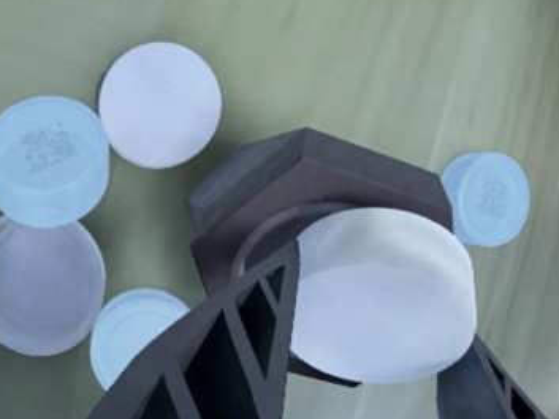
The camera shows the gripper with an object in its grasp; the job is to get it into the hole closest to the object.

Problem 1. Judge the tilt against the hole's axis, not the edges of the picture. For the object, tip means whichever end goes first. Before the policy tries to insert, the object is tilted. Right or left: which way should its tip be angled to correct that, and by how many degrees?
Left, 7.3 degrees
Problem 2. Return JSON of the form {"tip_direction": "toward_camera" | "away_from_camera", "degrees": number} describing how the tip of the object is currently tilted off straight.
{"tip_direction": "toward_camera", "degrees": 12.0}
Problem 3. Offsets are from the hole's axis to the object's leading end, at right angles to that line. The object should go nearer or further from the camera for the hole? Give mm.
Further, 6.4 mm.
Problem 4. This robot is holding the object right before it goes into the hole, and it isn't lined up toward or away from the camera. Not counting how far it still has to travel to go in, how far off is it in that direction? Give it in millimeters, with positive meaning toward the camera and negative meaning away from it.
+6.4 mm
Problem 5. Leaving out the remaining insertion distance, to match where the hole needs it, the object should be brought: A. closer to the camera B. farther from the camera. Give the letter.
B
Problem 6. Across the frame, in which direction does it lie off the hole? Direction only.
right
